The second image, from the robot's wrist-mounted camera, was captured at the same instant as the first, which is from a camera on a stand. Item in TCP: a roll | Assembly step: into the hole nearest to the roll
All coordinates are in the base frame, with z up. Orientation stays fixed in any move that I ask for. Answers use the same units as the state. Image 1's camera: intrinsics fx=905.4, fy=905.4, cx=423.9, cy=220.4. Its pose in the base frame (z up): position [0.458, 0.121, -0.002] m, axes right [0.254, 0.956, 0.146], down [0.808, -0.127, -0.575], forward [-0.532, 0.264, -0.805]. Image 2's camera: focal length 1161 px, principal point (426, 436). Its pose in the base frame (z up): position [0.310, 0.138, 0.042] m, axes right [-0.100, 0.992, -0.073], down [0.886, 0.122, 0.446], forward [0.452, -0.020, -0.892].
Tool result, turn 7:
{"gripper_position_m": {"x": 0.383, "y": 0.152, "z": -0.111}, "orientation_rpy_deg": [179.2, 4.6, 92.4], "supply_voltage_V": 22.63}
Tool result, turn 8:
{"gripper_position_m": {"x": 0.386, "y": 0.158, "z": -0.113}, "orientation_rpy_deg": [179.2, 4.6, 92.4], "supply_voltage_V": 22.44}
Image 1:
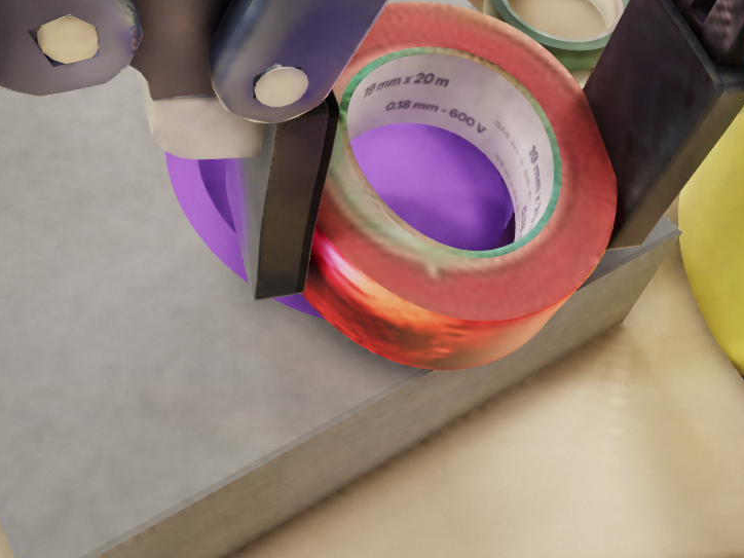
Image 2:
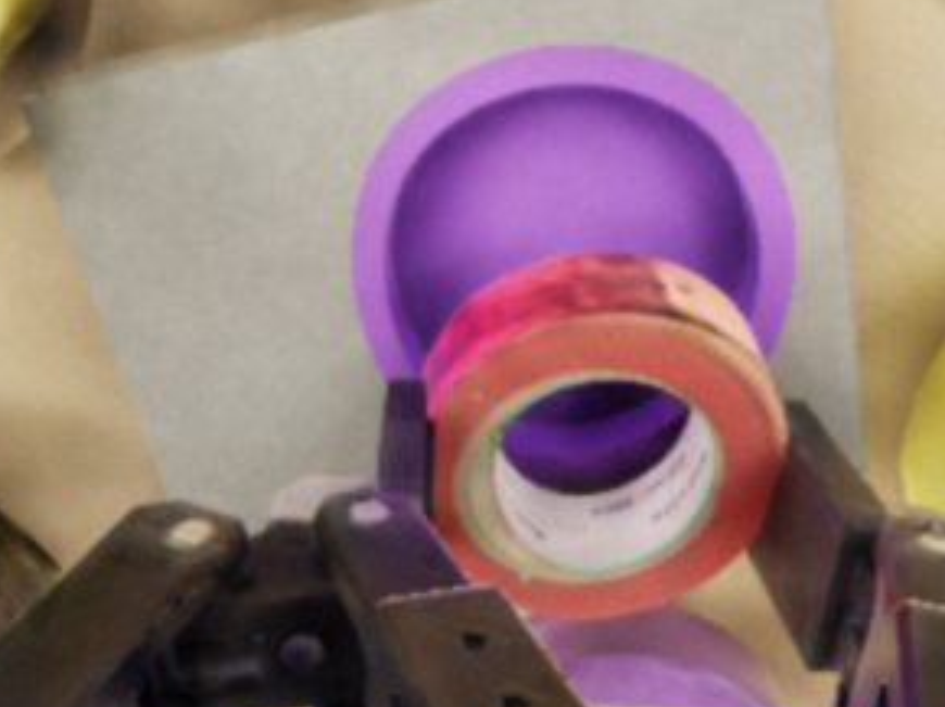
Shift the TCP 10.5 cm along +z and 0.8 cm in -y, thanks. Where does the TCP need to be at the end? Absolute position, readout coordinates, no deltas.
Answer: {"x": 0.386, "y": 0.150, "z": -0.008}
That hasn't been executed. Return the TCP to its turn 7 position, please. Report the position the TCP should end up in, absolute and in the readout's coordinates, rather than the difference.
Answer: {"x": 0.383, "y": 0.152, "z": -0.111}
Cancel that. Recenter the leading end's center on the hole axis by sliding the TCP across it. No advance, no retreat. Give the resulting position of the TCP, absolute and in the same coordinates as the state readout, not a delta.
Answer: {"x": 0.369, "y": 0.152, "z": -0.113}
